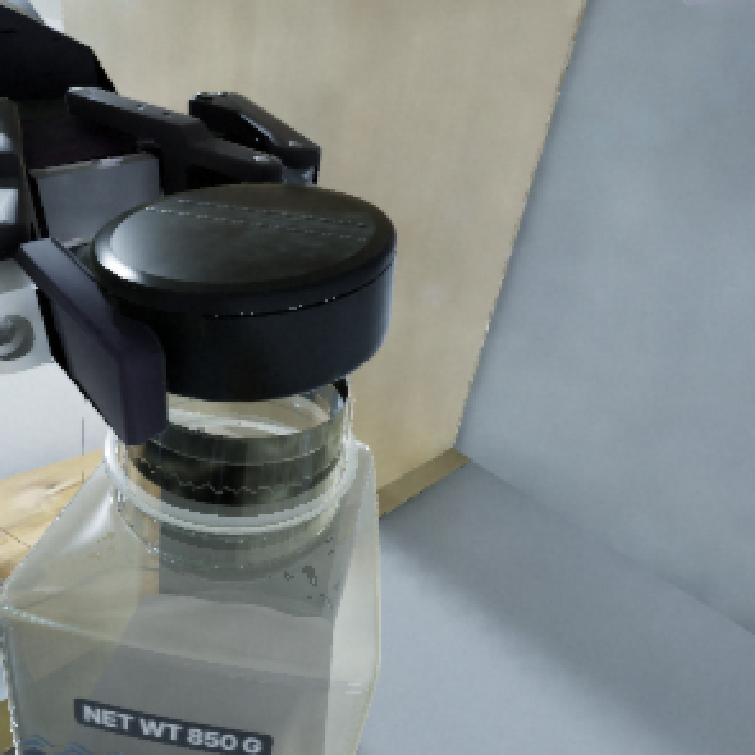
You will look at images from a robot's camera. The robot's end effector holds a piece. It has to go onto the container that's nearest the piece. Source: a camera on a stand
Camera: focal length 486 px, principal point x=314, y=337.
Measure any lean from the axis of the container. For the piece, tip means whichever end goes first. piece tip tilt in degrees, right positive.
9.6

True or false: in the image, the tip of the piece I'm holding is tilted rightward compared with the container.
True

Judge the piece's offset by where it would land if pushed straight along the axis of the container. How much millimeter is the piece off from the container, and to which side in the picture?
1 mm to the right

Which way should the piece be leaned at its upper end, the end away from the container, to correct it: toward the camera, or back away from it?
Back away from it

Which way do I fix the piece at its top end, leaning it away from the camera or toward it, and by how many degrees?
Away from the camera, 10.4°

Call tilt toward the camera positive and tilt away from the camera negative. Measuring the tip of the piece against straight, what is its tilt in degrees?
-10.4°
